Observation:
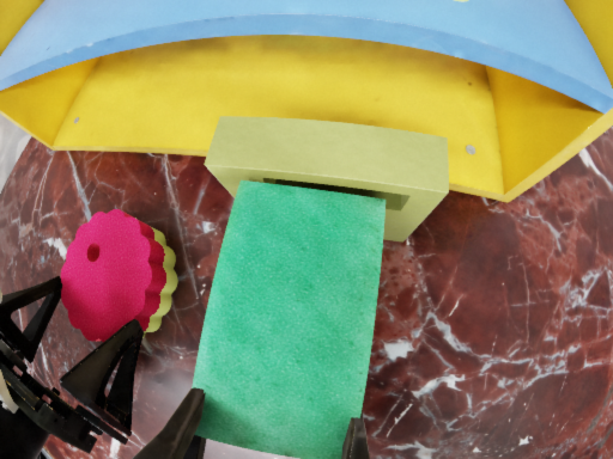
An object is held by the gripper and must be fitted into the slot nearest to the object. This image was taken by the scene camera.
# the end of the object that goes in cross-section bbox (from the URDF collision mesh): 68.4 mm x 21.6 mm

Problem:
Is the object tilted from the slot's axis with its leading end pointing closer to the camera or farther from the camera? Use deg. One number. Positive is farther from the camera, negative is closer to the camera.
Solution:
+7
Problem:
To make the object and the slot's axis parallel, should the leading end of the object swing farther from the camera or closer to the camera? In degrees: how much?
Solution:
Closer, 7 degrees
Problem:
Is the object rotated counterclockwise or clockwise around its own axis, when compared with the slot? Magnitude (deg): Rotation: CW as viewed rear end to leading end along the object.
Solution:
Clockwise, 4 degrees
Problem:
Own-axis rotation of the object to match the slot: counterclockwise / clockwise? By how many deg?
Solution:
Counterclockwise, 4 degrees
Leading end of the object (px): (312, 198)
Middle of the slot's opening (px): (335, 194)
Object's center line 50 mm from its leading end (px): (294, 300)
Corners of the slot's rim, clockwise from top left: (262, 177), (410, 195), (401, 211), (272, 194)
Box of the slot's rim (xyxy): [262, 177, 410, 211]
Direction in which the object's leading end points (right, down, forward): [0.16, -0.92, 0.36]
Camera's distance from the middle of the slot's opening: 14.6 cm
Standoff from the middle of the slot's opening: 0.38 cm
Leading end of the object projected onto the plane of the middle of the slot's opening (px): (313, 191)
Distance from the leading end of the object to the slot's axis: 1.11 cm
